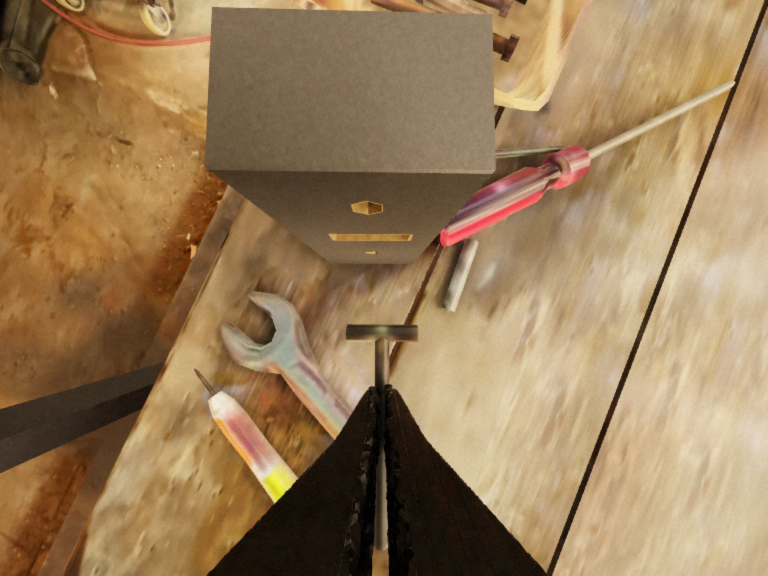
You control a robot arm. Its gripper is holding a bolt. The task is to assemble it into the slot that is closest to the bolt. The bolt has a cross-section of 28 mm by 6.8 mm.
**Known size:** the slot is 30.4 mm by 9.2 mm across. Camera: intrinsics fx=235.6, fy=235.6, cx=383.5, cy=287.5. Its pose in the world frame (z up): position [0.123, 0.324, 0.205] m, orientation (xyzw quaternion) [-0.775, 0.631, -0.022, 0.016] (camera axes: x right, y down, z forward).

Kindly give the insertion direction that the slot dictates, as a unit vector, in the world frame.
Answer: [0.98, 0.20, 0.00]

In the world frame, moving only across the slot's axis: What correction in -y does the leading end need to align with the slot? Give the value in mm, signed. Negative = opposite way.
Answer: -4.5

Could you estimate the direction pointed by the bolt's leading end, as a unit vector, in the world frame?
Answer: [0.98, 0.20, -0.04]

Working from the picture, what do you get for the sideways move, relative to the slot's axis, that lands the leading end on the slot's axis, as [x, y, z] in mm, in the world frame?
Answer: [-0.9, 4.5, -0.1]

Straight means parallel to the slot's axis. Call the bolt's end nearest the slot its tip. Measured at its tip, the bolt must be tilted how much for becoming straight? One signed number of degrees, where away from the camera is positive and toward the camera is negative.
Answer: -2°

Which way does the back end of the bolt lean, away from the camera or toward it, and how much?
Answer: Toward the camera, 2 degrees.

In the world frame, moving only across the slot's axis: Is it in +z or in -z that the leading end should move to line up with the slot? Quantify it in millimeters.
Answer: 0.1 mm -z

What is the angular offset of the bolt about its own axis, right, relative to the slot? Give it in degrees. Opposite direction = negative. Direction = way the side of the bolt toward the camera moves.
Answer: -1

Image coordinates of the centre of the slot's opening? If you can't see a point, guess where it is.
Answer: (371, 237)

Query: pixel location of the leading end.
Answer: (382, 324)

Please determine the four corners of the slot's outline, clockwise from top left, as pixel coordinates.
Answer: (331, 234), (409, 234), (407, 240), (336, 240)

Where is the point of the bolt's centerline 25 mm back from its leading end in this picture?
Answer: (381, 389)

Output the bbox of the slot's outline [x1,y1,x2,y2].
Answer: [331, 234, 409, 240]

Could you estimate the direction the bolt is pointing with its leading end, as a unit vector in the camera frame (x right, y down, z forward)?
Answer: [0.00, -1.00, 0.09]

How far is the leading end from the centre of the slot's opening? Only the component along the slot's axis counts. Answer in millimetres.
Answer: 35.2 mm

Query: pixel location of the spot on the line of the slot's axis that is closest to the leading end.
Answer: (370, 324)

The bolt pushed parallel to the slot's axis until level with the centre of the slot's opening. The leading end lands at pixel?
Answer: (382, 237)
